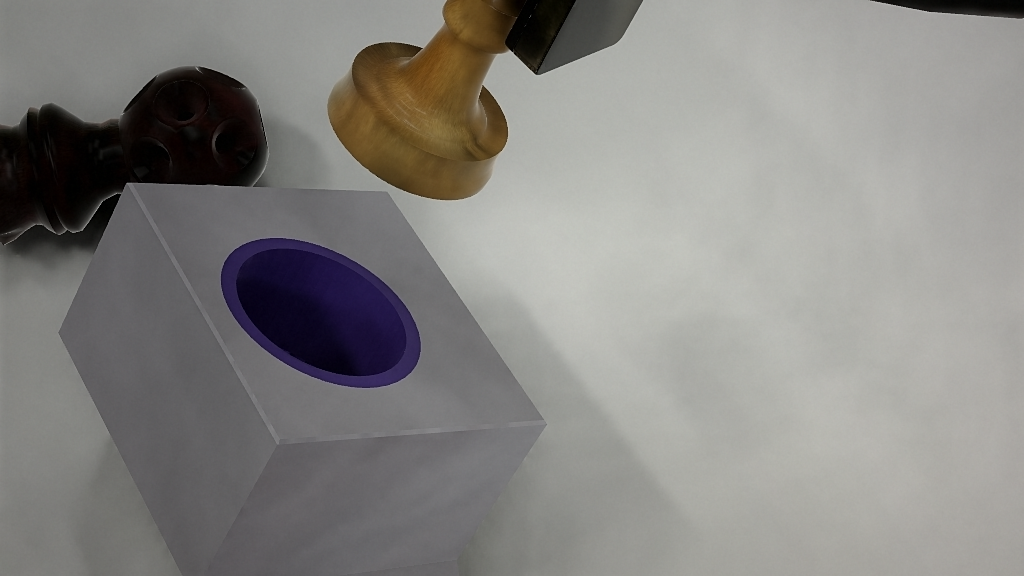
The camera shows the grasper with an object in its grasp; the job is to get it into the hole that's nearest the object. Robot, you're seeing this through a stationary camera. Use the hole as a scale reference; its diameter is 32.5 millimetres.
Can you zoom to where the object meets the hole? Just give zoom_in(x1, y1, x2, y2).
zoom_in(90, 0, 660, 570)
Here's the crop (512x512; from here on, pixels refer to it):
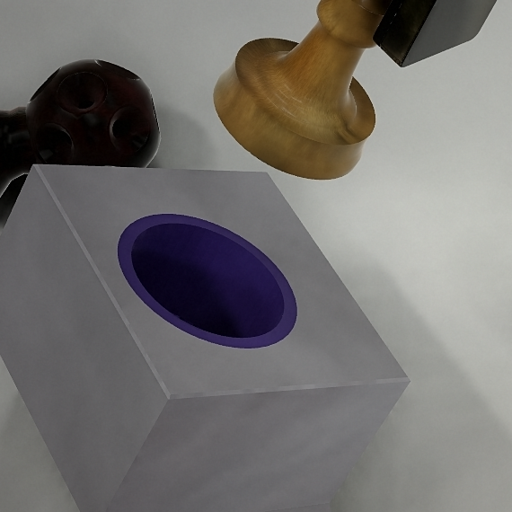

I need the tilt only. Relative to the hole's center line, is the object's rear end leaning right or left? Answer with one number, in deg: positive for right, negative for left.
1

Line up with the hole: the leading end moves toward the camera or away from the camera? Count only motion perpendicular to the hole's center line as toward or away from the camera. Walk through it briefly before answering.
Leading end at (285, 126), hole at (209, 278)
Gap along the axis ≈ 35.8 mm
Pushed straight in, it lands at (209, 264)
Its miss has a component of 12.4 px away from the camera
Scale that way ≈ 2.86 px/mm
Offset = 12.4 / 2.86 = 4.3 mm
Answer: toward

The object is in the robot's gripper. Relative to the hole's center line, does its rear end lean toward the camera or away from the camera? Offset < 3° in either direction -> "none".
toward
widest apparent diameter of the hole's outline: 166 px
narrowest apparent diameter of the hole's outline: 94 px
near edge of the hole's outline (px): (185, 322)
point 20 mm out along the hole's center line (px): (251, 202)
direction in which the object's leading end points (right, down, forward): [-0.46, 0.67, 0.58]
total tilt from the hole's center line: 5°
